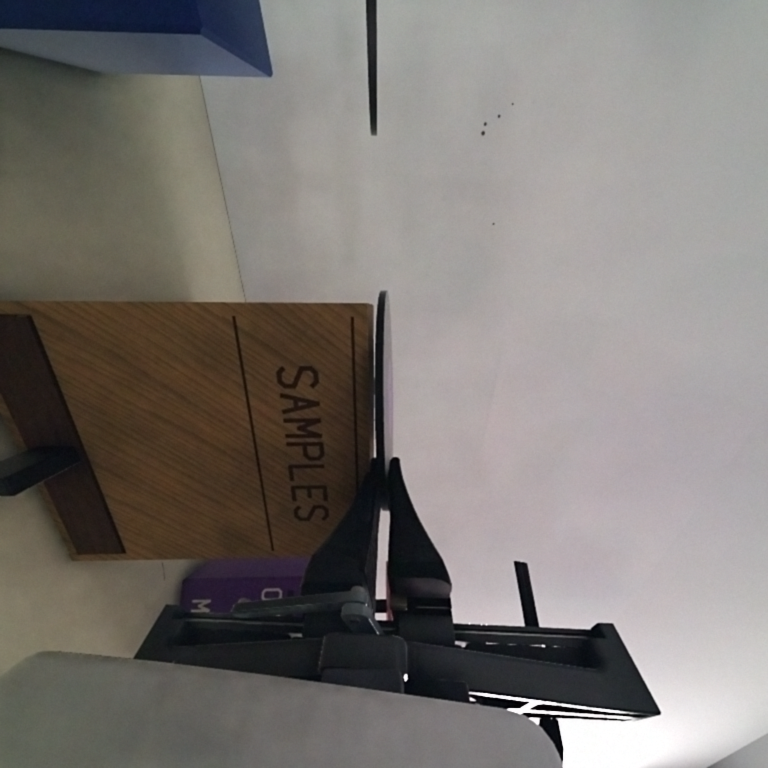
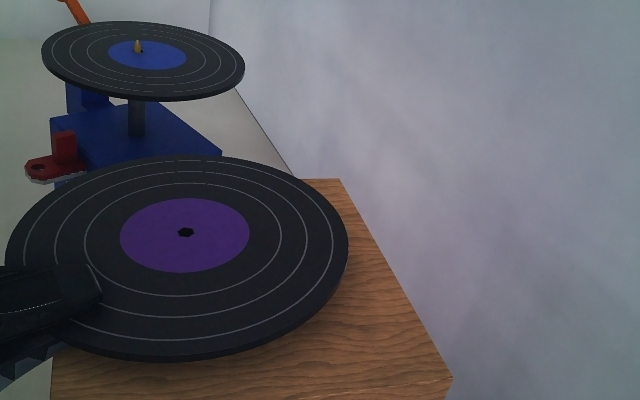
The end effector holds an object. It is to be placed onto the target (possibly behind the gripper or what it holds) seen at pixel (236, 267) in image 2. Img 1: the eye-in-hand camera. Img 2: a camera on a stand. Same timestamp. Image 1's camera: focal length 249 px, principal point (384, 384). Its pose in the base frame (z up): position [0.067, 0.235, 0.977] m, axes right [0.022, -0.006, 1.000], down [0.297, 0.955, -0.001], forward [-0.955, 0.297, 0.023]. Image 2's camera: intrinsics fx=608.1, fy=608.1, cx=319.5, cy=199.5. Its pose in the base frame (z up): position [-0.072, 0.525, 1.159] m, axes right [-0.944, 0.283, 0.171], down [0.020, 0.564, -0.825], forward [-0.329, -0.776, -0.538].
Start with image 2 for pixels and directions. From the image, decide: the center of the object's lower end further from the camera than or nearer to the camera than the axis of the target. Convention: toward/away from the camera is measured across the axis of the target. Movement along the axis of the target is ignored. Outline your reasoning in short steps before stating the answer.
Image 2: leading end at (186, 239), target at (236, 267)
Image 1: leading end at (384, 398), target at (372, 400)
Let g be the gap along the axis, d the offset away from image 2's camera, and s the offset to the right in image 2
s ≈ -24.4 mm
In image 2 it looks 10.3 mm out along the axis: 0.77 g + 0.64 d + 0.04 s = 10.3
In image 1 it looks -1.7 mm across the axis (down is positive): -0.99 d - 0.16 s = -1.7
Solving: g = 9.9 mm, d = 5.7 mm
Answer: further
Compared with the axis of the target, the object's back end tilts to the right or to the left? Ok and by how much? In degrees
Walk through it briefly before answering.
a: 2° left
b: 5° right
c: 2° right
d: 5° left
Leading end at (186, 239)
10 mm back along its center line: (185, 221)
If it were straight, that would be at (187, 221)
The difference has a component of 1.9 px to the left
At about 2.26 px/mm, that's 1.9 / 2.26 = 0.8 mm
Its back end leans asin(0.8 / 10) = 5° that way, so its leading end points to the right
Answer: d
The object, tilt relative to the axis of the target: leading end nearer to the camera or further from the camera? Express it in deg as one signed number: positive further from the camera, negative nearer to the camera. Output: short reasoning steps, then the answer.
Leading end at (186, 239)
10 mm back along its center line: (185, 221)
If it were straight, that would be at (187, 221)
The difference has a component of 0.3 px further from the camera
At about 1.31 px/mm, that's 0.3 / 1.31 = 0.2 mm
Its back end leans asin(0.2 / 10) = 1° that way, so its leading end points nearer to the camera
Answer: -1
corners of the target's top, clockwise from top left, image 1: (367, 301), (373, 304), (374, 436), (371, 557)
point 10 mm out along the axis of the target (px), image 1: (384, 400)
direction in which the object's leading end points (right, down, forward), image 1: [-1.00, 0.01, 0.06]
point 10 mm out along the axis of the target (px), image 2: (238, 250)
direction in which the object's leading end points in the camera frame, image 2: [-0.08, 0.84, 0.53]
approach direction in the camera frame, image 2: [-0.17, 0.83, 0.54]
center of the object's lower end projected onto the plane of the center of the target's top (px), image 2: (185, 255)
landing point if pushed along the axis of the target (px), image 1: (371, 398)
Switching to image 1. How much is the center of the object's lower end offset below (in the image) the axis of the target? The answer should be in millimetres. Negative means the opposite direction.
-1.8
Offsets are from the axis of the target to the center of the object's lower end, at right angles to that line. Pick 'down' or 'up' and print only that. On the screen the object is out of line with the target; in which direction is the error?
up
